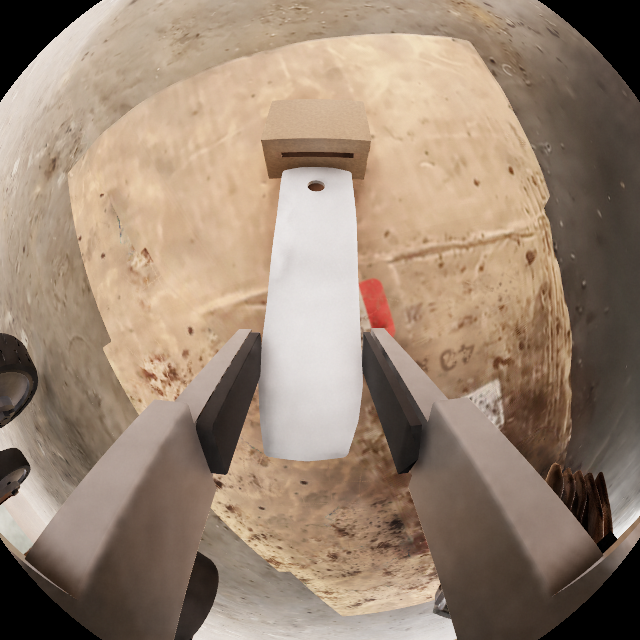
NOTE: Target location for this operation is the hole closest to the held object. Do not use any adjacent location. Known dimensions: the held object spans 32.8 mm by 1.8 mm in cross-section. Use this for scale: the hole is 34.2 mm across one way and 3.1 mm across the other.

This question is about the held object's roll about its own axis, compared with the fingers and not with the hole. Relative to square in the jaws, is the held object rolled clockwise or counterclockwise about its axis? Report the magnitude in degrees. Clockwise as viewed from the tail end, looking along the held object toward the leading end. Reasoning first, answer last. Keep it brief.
Across its leading end, its midline runs from (294, 168) to (341, 169)
Square in the fingers, that would run from (294, 168) to (341, 169)
So it's rolled about 0°
Final answer: 0°

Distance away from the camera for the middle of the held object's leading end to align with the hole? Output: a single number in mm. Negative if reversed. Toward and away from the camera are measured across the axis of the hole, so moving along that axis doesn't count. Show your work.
Leading end at (318, 168), hole at (317, 154)
Gap along the axis ≈ 2.9 mm
Pushed straight in, it lands at (318, 164)
Its miss has a component of 10.2 px farther from the camera
Scale that way ≈ 1.51 px/mm
Offset = 10.2 / 1.51 = 6.8 mm
Final answer: -6.8

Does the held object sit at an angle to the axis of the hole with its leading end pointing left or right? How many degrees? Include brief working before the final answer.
Leading end at (318, 168)
50 mm back along its center line: (314, 247)
If it were straight, that would be at (315, 255)
The difference has a component of 1.5 px left
At about 2.64 px/mm, that's 1.5 / 2.64 = 0.6 mm
Its tail end leans asin(0.6 / 50) = 1° that way, so its leading end points right
Final answer: 1° right

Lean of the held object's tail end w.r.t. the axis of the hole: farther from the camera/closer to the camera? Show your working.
If it were straight, the held object would be seen about 42° from end-on
It's seen about 36° from end-on
Its tail end leans 42 - 36 = 6° closer to the camera, so its leading end points farther from the camera
Final answer: closer
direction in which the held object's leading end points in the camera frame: [0.02, -0.93, 0.37]
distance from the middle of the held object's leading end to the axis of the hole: 6.8 mm
